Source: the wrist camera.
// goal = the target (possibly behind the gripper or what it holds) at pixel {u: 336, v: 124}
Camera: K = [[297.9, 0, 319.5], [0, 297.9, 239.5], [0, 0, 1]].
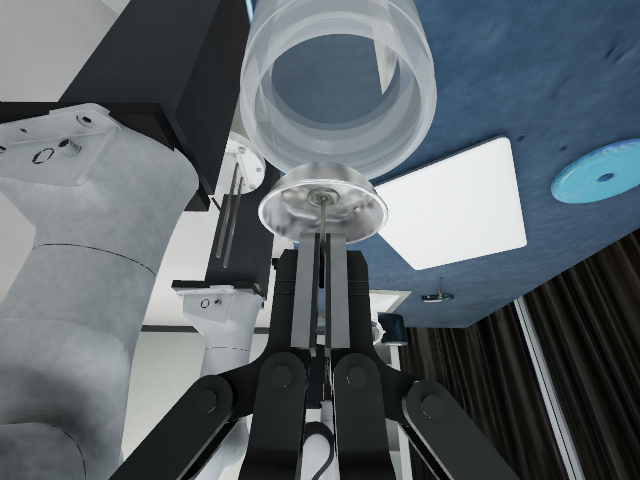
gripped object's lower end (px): x=323, y=186
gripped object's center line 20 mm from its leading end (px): x=322, y=232
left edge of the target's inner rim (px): x=254, y=124
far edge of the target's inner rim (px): x=335, y=179
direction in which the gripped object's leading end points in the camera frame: [0.02, -0.90, 0.44]
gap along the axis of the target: 5 mm
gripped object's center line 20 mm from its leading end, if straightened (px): x=323, y=230
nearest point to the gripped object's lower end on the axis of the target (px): x=336, y=135
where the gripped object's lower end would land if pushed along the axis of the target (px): x=324, y=177
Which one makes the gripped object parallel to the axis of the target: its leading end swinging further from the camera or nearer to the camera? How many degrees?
further, 4°
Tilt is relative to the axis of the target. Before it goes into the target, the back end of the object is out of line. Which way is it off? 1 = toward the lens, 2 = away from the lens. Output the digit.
2
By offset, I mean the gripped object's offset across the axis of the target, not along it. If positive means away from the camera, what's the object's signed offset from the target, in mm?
+25 mm
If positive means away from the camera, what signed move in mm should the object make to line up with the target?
-25 mm
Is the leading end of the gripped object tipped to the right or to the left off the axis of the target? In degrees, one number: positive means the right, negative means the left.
0
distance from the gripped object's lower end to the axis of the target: 26 mm
